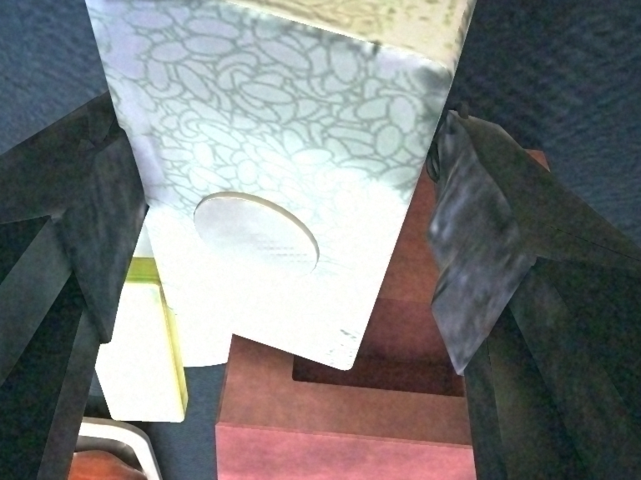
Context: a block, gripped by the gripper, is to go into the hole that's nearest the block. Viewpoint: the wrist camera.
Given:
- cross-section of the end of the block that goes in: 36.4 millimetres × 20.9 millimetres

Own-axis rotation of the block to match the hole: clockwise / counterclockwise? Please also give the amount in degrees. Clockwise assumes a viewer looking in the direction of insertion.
14.3 degrees counterclockwise
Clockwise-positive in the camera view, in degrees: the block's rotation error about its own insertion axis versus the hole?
14.3°
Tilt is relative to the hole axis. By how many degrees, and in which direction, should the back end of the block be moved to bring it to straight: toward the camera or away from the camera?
10.8°, away from the camera
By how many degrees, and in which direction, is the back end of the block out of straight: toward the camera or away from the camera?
10.8°, toward the camera
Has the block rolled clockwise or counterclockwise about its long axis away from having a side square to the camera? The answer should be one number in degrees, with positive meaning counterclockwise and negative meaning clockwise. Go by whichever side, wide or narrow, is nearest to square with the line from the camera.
-18.9
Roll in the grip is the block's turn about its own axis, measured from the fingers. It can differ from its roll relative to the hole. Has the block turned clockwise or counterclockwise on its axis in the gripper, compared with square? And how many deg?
17.2 degrees clockwise
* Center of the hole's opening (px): x=389, y=341
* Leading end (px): x=276, y=296
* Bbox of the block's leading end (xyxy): [168, 228, 378, 373]
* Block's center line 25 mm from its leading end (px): x=279, y=221
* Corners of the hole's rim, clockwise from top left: x=300, y=289, x=473, y=307, x=489, y=399, x=291, y=380
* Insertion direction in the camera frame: [-0.10, 0.70, 0.70]
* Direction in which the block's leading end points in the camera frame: [-0.07, 0.56, 0.83]
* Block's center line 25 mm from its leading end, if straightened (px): x=284, y=200
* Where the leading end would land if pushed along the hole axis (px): x=274, y=321
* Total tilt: 10.8 degrees
